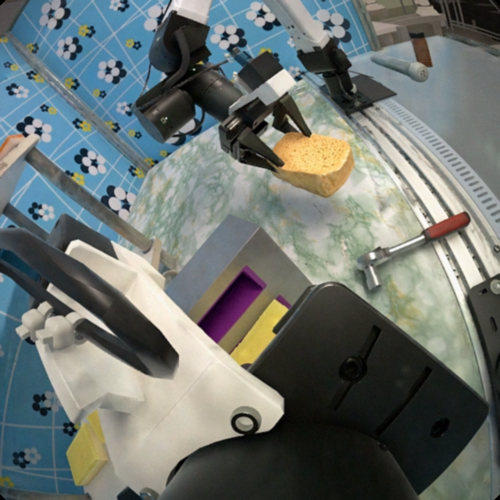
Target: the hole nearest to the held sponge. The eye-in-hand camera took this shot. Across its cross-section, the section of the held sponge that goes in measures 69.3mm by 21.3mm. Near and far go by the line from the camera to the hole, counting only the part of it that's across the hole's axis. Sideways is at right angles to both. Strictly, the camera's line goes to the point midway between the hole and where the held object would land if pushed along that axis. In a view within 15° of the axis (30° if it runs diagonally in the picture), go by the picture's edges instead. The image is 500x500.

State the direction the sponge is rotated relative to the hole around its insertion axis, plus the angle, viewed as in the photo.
counterclockwise, 3°
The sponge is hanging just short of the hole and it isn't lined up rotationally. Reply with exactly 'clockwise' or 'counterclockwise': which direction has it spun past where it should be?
counterclockwise
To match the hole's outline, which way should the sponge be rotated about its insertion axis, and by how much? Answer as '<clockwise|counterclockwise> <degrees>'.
clockwise 3
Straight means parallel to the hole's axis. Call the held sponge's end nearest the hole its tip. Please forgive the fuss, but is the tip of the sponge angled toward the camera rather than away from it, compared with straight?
No
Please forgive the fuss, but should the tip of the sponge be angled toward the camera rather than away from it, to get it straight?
Yes
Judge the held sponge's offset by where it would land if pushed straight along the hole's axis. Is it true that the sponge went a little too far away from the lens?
No
